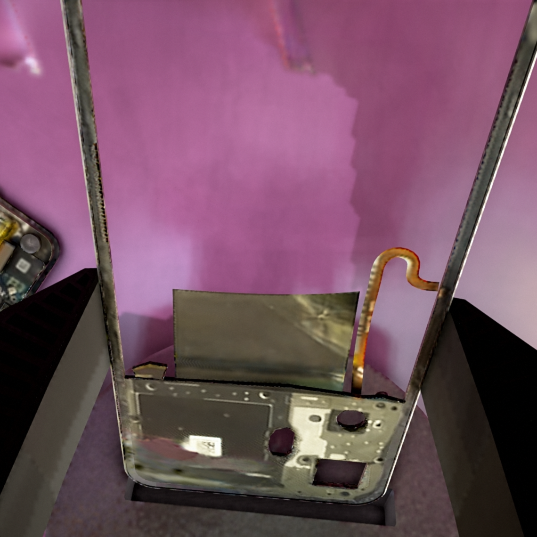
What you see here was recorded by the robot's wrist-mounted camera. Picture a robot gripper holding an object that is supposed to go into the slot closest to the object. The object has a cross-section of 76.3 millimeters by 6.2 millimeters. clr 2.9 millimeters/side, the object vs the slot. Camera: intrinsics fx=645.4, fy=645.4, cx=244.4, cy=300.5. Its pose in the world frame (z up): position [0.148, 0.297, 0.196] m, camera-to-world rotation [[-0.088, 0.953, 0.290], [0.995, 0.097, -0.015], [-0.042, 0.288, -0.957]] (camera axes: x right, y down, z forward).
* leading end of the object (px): (253, 488)
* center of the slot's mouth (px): (260, 494)
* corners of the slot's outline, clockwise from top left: (131, 463), (393, 488), (396, 526), (123, 499)
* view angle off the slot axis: 25°
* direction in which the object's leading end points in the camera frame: [-0.05, 0.75, 0.66]
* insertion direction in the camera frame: [-0.05, 0.65, 0.76]
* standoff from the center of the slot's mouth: 2.7 mm
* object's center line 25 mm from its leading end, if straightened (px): (259, 449)
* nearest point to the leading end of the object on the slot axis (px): (261, 490)
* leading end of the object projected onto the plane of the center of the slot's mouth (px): (252, 492)
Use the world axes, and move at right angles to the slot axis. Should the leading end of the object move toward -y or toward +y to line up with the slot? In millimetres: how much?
2.5 mm +y
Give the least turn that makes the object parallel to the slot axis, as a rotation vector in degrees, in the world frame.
[-1, 7, -1]
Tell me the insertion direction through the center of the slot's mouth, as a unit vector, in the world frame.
[0.85, 0.00, -0.53]
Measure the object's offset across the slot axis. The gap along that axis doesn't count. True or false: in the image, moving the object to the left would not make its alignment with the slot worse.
False
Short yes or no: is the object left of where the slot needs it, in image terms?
Yes
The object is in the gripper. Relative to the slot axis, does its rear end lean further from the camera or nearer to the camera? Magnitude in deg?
7° further
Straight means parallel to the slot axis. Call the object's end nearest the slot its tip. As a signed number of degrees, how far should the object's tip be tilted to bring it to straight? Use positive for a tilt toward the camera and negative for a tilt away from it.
-7°
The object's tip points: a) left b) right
b
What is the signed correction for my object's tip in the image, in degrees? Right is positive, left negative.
-2°
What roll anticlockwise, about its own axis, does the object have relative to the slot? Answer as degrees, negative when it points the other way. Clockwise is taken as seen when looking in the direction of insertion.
0
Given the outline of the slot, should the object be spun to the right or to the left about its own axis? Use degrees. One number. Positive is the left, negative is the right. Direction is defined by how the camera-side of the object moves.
0
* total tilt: 7°
